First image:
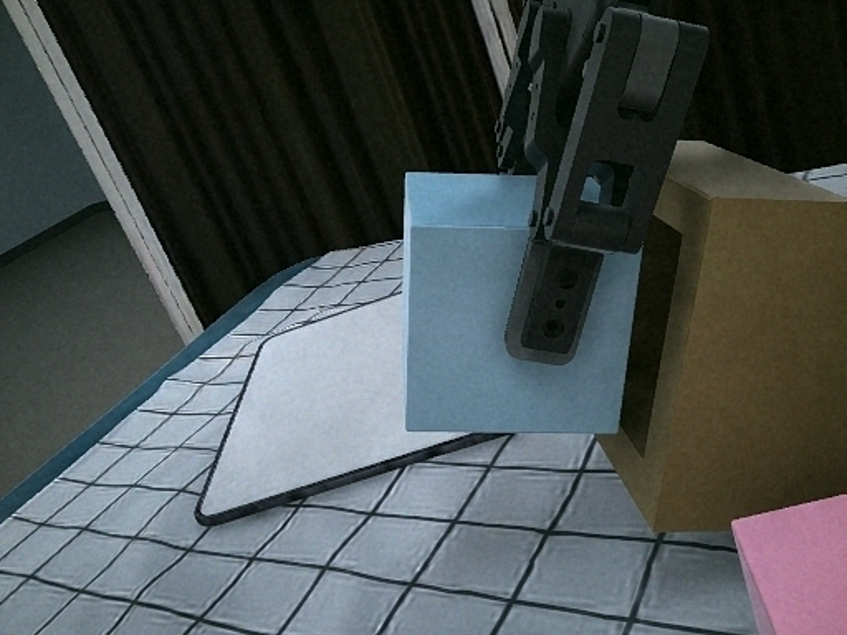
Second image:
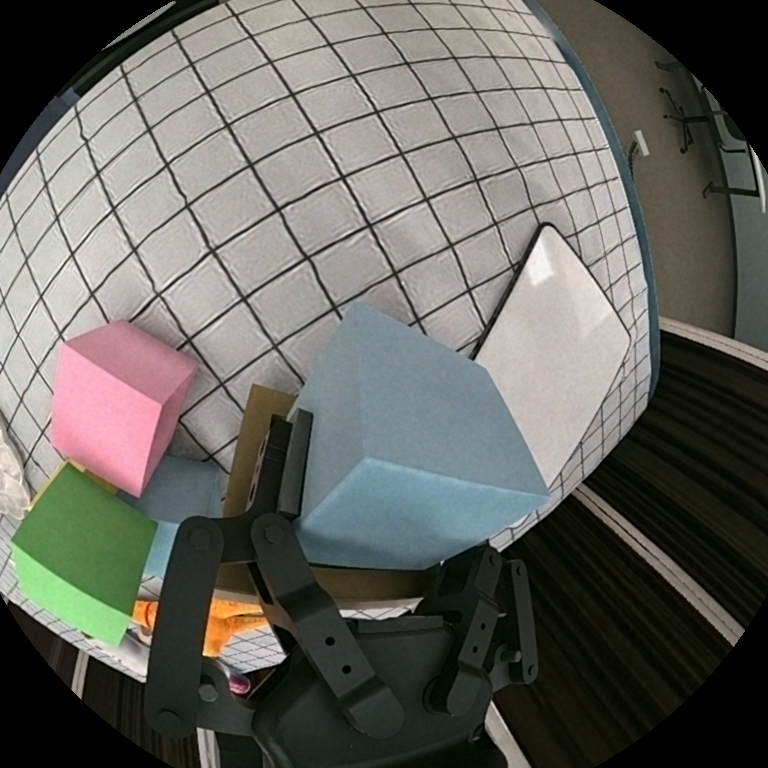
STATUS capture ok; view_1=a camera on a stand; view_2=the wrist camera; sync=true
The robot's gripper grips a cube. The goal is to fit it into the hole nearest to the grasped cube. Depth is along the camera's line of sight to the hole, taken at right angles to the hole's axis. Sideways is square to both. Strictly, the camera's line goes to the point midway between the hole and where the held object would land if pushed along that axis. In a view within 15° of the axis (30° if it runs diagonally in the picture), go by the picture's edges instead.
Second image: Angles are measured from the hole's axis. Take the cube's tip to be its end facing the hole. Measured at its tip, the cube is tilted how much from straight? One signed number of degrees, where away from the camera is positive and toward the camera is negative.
-4°

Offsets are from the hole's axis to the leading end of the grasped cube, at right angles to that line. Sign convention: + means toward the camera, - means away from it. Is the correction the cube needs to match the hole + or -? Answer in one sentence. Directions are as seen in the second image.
The correction is -.

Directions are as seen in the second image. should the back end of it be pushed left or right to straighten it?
left

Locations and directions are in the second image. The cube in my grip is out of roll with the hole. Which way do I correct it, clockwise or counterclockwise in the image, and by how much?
Counterclockwise, by 2°.

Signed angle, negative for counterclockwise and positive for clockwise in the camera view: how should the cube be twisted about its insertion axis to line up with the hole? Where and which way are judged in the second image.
-2°

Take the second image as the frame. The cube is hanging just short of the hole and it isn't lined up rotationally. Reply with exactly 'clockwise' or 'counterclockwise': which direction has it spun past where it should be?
clockwise

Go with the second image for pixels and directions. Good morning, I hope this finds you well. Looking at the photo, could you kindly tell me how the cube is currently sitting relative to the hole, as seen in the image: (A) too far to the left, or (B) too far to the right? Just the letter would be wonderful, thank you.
B

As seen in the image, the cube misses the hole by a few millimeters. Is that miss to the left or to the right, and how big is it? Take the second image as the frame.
To the right, 5 mm

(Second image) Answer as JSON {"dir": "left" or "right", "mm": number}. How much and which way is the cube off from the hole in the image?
{"dir": "right", "mm": 5}
